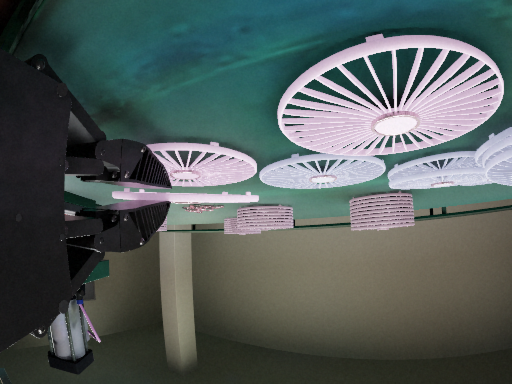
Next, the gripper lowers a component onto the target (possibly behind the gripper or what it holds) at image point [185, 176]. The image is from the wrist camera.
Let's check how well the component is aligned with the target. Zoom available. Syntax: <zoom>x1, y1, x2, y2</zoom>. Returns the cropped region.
<zoom>80, 80, 270, 270</zoom>
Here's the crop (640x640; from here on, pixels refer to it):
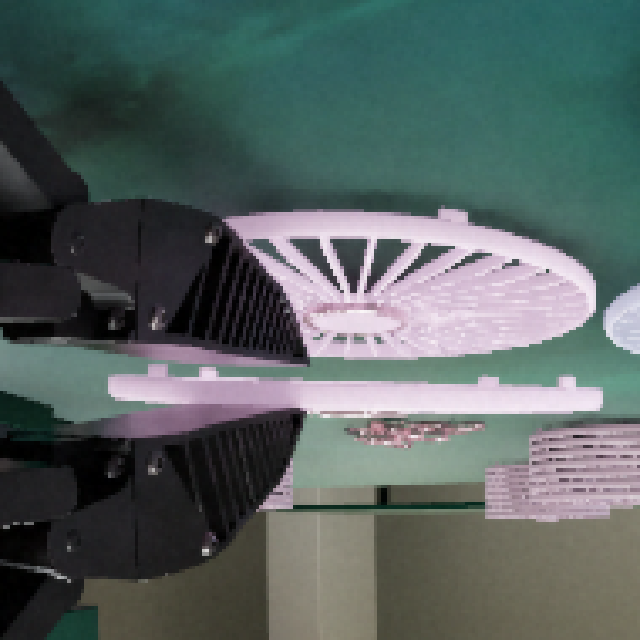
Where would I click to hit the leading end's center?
(355, 372)
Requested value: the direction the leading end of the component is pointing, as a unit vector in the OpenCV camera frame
[0.03, -1.00, 0.01]
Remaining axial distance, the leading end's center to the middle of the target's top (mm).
14.3 mm
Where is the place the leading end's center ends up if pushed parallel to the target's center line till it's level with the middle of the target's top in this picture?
(357, 323)
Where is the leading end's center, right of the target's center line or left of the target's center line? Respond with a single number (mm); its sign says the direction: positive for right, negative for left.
0.7
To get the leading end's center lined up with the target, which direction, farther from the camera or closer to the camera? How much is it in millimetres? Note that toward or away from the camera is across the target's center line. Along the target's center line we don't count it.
Hard to tell from this view: somewhere between 13.0 mm closer and 6.0 mm farther. I'd look again from closer, or from another side.
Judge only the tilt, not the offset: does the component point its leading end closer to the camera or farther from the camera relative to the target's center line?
Closer
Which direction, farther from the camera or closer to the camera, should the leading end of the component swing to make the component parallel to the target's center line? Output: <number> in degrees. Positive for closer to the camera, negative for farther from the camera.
-10
